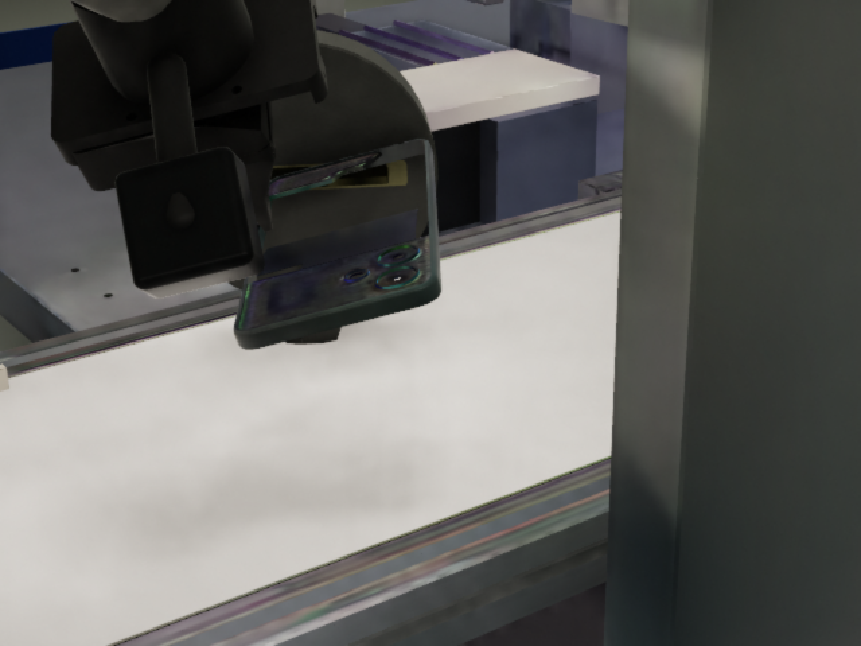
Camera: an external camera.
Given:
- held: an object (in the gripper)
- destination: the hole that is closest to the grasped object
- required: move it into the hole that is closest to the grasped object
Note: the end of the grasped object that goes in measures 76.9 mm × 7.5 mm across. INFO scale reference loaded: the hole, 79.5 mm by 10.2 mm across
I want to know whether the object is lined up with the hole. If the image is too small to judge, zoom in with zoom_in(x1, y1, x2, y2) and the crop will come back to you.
zoom_in(130, 0, 620, 490)
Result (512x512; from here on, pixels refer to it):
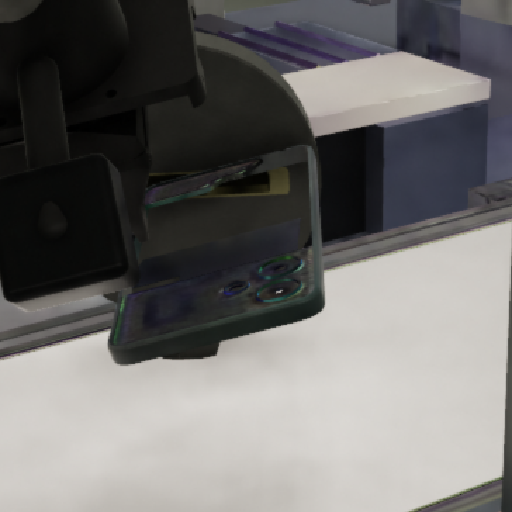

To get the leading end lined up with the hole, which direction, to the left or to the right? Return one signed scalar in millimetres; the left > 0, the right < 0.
22.0

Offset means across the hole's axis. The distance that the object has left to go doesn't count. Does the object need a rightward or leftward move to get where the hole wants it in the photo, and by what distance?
Leftward, 22.0 mm

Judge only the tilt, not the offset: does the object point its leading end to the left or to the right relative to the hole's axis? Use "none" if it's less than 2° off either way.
right

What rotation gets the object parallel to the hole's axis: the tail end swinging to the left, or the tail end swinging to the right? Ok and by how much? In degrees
right, 3°

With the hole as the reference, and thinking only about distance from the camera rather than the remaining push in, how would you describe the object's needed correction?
Further from the camera

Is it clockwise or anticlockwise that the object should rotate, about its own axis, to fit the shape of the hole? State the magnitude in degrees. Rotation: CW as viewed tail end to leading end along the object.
clockwise, 14°

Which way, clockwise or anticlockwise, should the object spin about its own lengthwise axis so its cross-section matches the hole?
clockwise
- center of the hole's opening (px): [178, 185]
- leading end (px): [228, 171]
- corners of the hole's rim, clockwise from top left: [86, 178], [269, 170], [270, 192], [88, 201]
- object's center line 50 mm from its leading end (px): [224, 209]
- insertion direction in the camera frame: [-0.07, -0.41, 0.91]
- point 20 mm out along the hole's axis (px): [178, 200]
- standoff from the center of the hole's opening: 4.4 mm
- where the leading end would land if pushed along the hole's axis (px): [228, 168]
